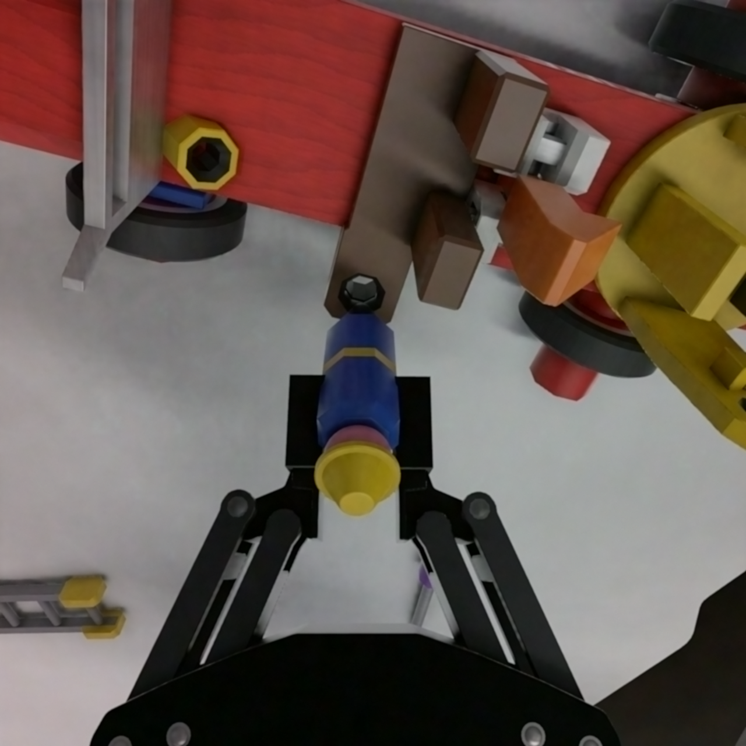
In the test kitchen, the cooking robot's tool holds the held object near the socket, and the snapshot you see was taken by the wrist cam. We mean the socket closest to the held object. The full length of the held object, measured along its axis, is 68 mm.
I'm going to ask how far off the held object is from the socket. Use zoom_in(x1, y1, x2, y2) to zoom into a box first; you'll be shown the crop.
zoom_in(300, 240, 440, 380)
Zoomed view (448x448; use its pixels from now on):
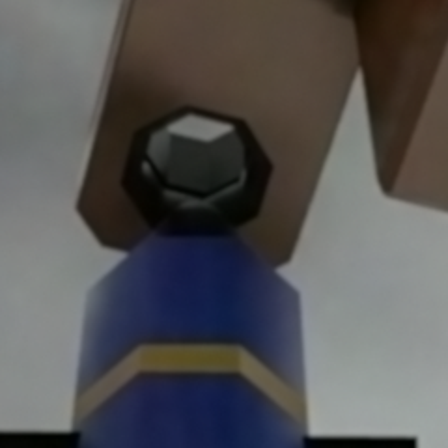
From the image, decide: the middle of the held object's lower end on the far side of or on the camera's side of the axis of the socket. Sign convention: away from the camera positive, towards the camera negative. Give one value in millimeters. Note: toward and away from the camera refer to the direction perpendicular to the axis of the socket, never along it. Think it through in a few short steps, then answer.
Leading end at (195, 224), socket at (196, 175)
Gap along the axis ≈ 2.4 mm
Pushed straight in, it lands at (196, 209)
Its miss has a component of 34.4 px away from the camera
Scale that way ≈ 10.65 px/mm
Offset = 34.4 / 10.65 = 3.2 mm
Answer: +3.2
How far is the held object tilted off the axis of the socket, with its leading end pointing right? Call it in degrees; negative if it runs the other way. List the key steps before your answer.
Leading end at (195, 224)
30 mm back along its center line: (190, 434)
If it were straight, that would be at (189, 435)
The difference has a component of 1.5 px right
At about 14.34 px/mm, that's 1.5 / 14.34 = 0.1 mm
Its rear end leans asin(0.1 / 30) = 0° that way
Answer: 0
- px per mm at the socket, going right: 12.1
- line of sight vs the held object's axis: 29°
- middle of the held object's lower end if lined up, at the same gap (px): (196, 189)
